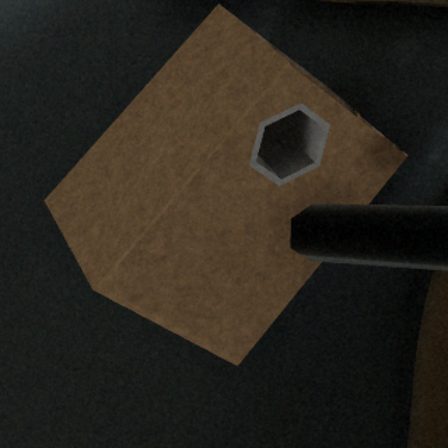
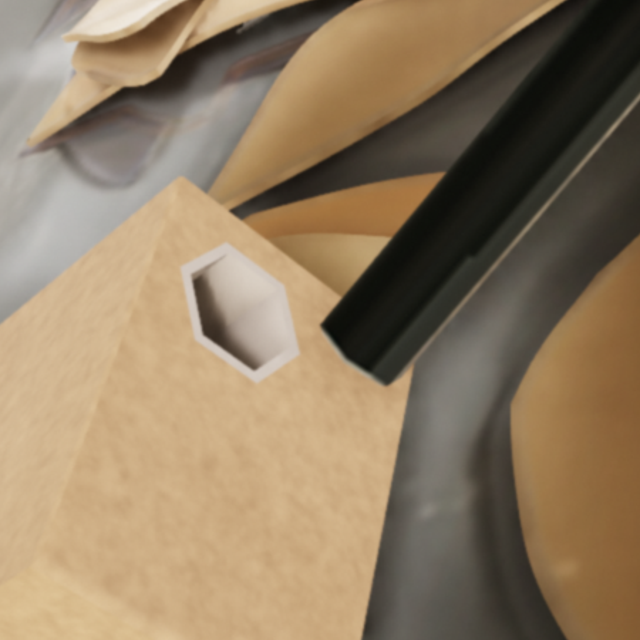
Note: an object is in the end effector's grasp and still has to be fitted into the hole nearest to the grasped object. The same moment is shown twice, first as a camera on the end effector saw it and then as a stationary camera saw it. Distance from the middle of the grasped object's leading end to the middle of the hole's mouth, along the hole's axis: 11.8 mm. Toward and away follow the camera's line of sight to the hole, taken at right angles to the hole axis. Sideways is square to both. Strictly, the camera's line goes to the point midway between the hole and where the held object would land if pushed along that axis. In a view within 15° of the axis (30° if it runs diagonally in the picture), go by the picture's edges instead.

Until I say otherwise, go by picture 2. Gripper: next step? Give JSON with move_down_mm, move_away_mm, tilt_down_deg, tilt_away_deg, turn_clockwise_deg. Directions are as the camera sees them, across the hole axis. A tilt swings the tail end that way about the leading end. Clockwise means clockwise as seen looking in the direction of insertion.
{"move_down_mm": -9.2, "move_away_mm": 4.7, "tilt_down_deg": 15, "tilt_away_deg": -20, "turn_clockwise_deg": 0}
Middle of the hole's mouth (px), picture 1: (290, 144)
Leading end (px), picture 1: (308, 232)
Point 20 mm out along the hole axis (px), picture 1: (340, 193)
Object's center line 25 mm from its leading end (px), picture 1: (408, 236)
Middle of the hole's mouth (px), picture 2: (241, 311)
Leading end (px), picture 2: (356, 356)
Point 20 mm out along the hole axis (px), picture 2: (385, 207)
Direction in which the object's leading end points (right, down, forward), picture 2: [-0.63, 0.73, 0.26]
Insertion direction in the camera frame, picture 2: [-0.70, 0.44, 0.56]
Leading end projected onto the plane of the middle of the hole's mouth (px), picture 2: (270, 412)
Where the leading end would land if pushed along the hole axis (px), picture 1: (280, 201)

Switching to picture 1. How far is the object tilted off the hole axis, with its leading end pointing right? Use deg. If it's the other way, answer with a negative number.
-23

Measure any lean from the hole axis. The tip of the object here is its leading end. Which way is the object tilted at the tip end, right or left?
Left

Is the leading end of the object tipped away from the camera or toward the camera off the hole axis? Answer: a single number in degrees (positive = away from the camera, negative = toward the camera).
+8

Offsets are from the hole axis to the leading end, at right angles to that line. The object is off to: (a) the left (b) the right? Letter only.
a

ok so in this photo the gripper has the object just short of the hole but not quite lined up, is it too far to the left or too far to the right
too far to the left
